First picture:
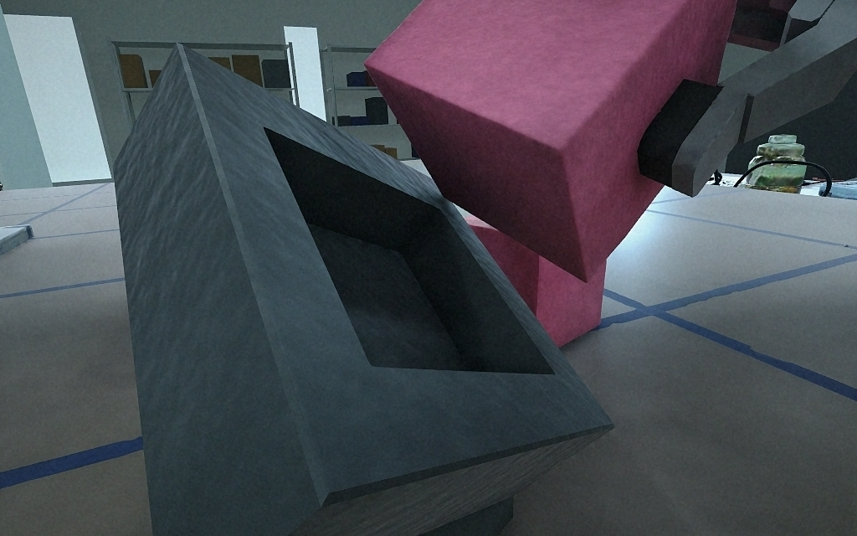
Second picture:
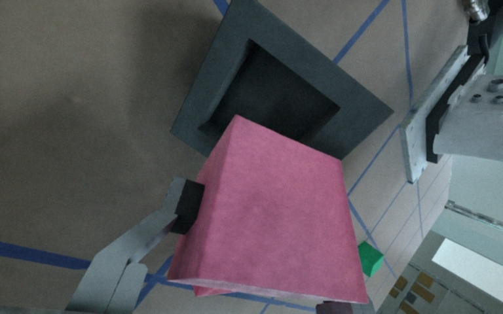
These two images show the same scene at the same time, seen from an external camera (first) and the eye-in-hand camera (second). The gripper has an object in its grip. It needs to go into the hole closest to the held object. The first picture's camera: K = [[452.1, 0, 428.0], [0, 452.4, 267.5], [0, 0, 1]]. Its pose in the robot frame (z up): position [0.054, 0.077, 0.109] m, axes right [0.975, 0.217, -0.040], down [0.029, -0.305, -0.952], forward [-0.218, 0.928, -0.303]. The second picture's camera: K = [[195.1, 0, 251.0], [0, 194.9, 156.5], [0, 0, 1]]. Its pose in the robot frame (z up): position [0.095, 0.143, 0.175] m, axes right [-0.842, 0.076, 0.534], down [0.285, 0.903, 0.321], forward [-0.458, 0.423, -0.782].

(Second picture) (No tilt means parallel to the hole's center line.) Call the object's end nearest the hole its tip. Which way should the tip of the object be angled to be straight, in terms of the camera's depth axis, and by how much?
Away from the camera, 25°
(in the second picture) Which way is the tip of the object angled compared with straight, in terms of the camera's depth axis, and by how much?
Toward the camera, 25°
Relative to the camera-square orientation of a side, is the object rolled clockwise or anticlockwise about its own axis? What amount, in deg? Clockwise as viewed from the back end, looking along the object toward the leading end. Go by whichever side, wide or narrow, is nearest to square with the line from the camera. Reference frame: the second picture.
Clockwise, 27 degrees
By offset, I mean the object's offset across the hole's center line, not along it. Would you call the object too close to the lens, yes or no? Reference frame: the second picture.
No
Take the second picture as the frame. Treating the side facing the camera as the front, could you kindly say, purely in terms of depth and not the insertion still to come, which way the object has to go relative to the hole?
Toward the front
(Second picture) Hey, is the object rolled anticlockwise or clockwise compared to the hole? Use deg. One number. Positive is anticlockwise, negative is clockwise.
+3
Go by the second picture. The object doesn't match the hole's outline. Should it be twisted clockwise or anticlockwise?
clockwise
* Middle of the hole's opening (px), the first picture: (419, 258)
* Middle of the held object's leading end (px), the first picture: (482, 182)
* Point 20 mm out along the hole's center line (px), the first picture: (478, 194)
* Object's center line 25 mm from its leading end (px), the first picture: (541, 113)
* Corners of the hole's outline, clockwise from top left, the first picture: (262, 125), (440, 208), (555, 374), (371, 372)
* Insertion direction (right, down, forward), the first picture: [-0.64, 0.67, 0.37]
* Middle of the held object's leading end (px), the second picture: (261, 166)
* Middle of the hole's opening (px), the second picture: (262, 119)
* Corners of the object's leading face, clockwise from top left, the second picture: (233, 111), (340, 159), (276, 198), (198, 172)
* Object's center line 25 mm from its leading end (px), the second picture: (257, 209)
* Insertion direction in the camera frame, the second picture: [0.19, -0.43, 0.88]
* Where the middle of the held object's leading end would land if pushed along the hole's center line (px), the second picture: (265, 153)
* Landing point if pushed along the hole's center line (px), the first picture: (435, 232)
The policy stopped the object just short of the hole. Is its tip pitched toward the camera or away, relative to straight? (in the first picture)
Its tip is pitched toward the camera.
